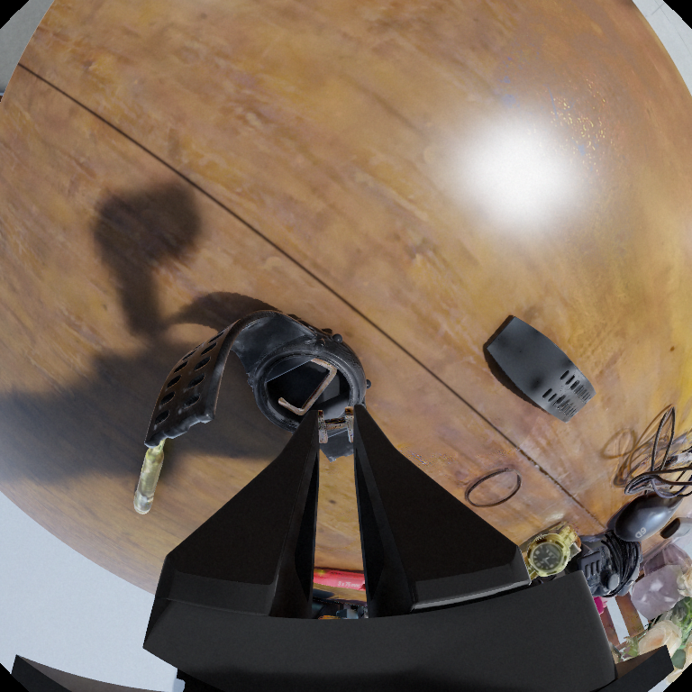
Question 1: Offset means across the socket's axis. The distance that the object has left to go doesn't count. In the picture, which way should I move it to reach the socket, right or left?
left
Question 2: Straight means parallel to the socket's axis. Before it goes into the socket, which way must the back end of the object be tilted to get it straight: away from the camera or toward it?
The back end must be tilted 8° away from the camera.
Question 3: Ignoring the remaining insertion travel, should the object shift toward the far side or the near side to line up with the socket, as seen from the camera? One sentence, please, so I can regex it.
It should shift toward the far side.
